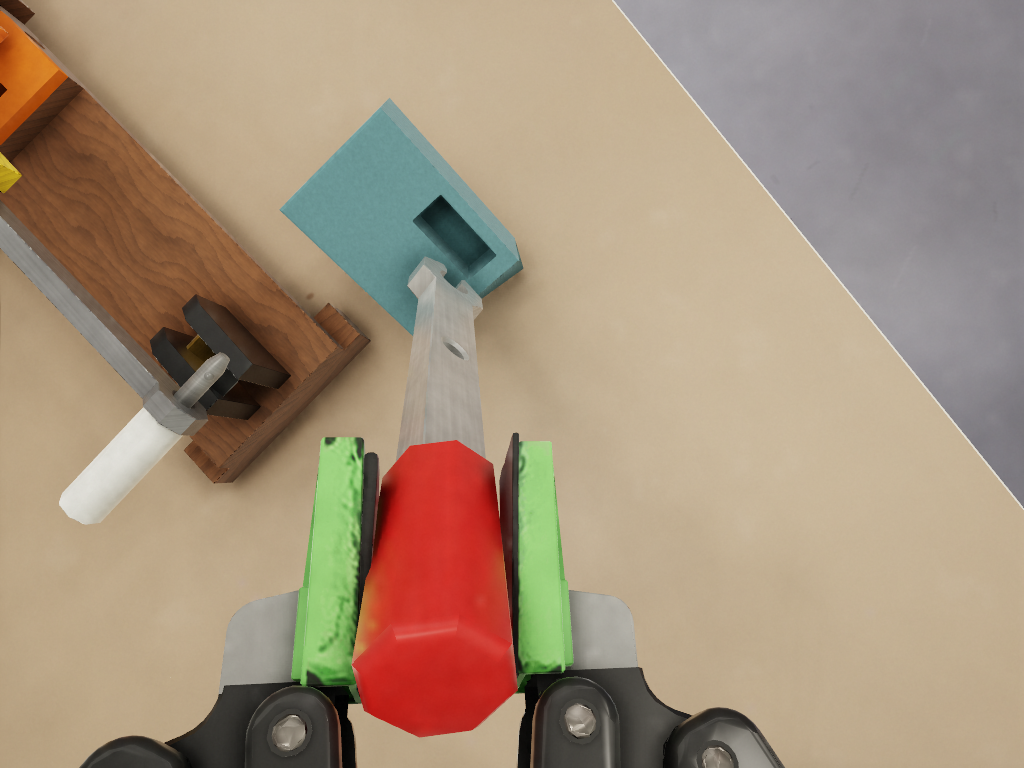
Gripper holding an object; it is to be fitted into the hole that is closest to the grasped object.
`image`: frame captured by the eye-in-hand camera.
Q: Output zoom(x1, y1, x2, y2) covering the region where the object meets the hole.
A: zoom(290, 130, 610, 450)
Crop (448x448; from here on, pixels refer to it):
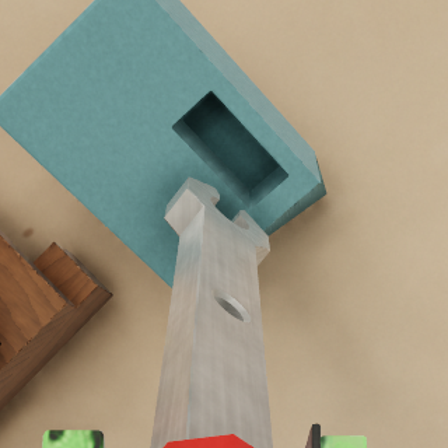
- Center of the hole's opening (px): (231, 151)
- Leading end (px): (218, 213)
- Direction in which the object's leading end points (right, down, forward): [-0.08, -0.43, 0.90]
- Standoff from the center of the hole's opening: 3.8 mm
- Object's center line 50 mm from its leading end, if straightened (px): (211, 292)
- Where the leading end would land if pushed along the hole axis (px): (218, 208)

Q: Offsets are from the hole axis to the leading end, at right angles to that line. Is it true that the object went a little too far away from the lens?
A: Yes

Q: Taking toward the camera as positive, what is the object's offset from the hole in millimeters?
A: -15.9 mm

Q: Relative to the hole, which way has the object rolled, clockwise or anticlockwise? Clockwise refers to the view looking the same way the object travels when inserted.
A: Anticlockwise

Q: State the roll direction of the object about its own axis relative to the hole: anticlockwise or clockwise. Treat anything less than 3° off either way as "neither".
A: Anticlockwise

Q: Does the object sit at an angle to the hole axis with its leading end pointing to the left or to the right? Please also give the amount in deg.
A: Left, 1.1°

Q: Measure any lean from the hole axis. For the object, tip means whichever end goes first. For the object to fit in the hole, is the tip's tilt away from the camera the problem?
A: Yes

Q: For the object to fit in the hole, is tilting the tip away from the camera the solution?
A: No

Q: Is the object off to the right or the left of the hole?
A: It's off to the left.
